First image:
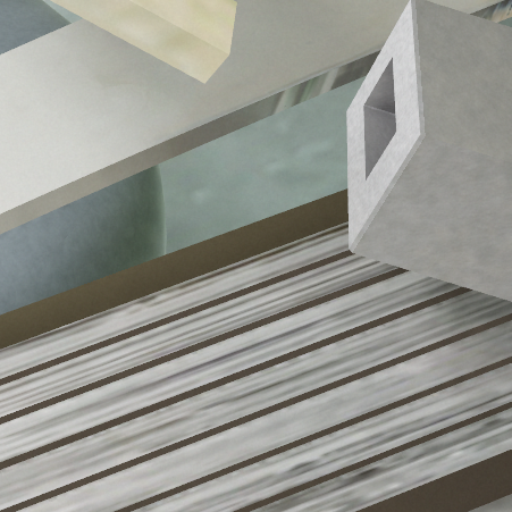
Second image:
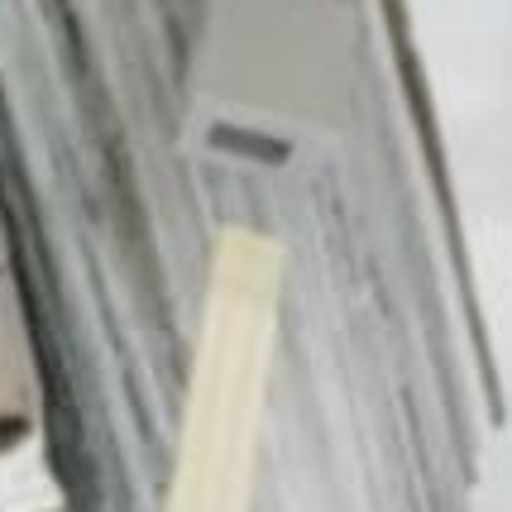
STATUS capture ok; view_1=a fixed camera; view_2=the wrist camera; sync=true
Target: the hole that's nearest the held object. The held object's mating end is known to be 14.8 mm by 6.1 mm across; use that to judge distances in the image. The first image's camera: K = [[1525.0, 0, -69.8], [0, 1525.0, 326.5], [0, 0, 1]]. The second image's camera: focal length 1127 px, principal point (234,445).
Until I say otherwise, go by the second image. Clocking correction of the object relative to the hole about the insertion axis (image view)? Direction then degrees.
CW 2 deg
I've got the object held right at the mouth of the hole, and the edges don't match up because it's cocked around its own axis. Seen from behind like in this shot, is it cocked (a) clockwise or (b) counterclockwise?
b
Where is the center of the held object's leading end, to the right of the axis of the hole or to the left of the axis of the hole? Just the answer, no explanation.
right
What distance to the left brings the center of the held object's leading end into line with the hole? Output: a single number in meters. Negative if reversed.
0.0036
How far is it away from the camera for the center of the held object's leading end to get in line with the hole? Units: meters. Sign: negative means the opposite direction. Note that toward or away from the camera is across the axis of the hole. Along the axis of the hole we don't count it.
0.0054
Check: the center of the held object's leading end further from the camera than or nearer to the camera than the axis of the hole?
nearer
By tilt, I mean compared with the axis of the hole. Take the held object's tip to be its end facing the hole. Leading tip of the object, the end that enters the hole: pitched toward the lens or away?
Away
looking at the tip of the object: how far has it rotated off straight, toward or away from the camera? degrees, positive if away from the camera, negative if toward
+12°
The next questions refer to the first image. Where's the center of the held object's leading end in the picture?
(222,43)
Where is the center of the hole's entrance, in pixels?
(379,117)
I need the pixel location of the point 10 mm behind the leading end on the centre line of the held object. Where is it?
(162,10)
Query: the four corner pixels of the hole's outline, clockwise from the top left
(392,54), (396,131), (365,182), (363,105)
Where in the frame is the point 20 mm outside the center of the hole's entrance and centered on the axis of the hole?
(251,78)
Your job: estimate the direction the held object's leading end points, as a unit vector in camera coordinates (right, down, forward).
[0.88, 0.44, 0.16]
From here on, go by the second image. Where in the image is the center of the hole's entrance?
(248,144)
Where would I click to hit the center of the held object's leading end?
(249,240)
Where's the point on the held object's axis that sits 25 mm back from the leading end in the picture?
(233,335)
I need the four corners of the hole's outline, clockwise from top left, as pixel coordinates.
(213,120), (294,144), (281,167), (202,144)
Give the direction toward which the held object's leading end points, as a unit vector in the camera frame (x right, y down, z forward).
[0.13, -0.85, 0.51]
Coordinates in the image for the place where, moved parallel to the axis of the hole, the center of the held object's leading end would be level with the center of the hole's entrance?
(266,133)
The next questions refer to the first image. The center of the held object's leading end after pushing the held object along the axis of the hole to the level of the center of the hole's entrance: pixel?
(398,97)
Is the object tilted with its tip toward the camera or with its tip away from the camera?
It's tilted 5° with its tip away from the camera.
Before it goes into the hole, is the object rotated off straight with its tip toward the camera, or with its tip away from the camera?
It's rotated with its tip away from the camera.
